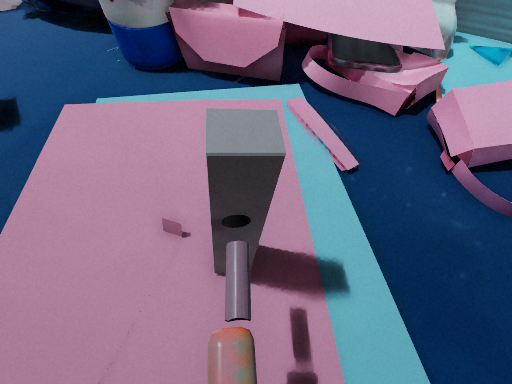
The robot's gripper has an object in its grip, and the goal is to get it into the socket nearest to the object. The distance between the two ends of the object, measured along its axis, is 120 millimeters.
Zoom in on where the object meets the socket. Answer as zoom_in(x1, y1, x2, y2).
zoom_in(160, 150, 350, 340)
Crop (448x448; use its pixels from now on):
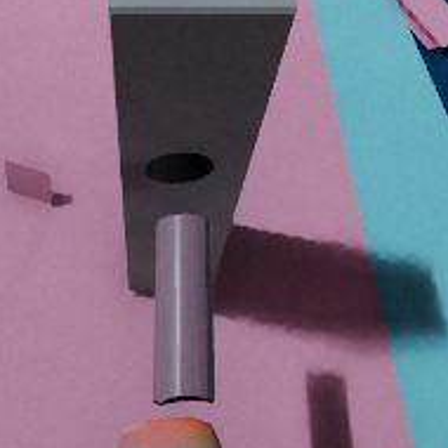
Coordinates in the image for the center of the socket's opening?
[179, 168]
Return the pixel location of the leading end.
[183, 223]
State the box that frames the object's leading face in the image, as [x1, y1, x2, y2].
[156, 213, 211, 232]
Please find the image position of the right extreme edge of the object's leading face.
[211, 221]
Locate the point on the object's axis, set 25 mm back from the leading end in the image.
[190, 393]
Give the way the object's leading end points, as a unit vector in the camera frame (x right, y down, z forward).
[-0.07, -0.85, 0.53]
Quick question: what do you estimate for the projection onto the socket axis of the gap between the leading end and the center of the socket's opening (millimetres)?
11.2 mm
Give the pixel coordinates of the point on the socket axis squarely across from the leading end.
[183, 229]
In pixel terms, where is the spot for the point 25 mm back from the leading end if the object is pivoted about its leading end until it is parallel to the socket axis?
[194, 392]
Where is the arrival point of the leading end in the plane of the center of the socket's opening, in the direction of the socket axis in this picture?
[179, 161]
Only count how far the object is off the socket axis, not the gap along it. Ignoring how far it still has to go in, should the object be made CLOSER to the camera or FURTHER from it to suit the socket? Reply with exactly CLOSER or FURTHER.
FURTHER
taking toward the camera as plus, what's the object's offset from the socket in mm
+2.6 mm
